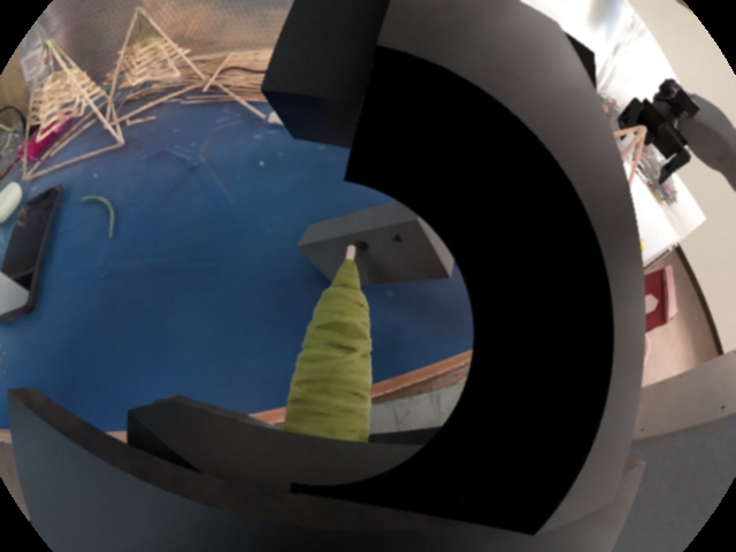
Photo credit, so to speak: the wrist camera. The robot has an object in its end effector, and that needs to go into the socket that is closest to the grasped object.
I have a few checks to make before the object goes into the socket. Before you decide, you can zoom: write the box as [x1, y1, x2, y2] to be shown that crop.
[300, 200, 420, 320]
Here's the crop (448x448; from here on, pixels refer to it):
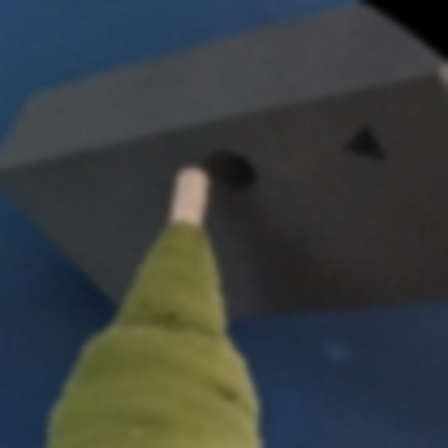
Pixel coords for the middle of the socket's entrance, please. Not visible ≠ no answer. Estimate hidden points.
[231, 169]
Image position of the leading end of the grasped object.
[193, 175]
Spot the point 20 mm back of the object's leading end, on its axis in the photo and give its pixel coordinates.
[175, 292]
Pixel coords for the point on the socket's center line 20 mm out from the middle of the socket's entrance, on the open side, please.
[185, 275]
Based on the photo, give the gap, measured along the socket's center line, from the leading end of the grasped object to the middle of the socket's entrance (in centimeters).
0.53 cm
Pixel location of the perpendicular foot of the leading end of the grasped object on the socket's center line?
[219, 196]
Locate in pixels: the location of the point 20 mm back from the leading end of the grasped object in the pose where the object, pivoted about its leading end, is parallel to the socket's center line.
[144, 284]
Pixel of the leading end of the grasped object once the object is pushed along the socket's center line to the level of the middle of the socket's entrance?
[205, 149]
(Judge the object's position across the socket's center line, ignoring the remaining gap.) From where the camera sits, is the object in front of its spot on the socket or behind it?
in front
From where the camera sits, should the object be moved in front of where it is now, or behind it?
behind
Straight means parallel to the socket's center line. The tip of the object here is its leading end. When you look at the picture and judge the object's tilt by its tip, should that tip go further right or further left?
The tip should go further right.
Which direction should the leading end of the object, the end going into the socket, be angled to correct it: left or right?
right
